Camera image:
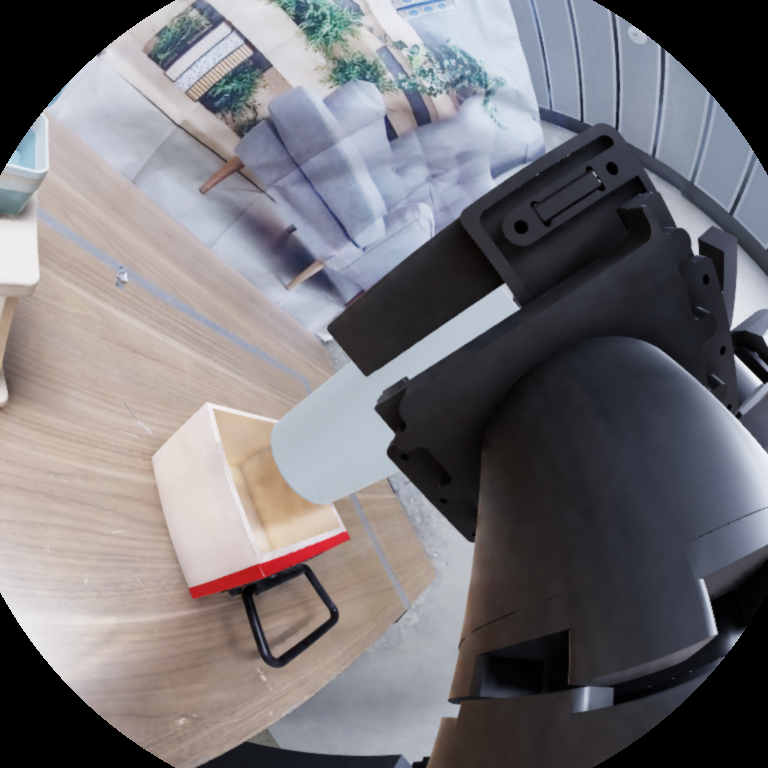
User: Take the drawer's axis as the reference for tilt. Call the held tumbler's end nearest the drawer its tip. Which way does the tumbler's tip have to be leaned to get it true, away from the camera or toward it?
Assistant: Toward
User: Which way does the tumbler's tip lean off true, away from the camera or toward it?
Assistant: Away
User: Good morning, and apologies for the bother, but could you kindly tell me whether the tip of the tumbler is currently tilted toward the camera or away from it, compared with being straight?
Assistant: Away
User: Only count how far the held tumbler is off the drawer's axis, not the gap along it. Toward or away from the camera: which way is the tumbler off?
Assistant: Away from the camera
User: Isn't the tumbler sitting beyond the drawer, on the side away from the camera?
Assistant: Yes
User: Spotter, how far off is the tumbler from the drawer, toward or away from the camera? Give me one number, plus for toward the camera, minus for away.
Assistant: -5 mm
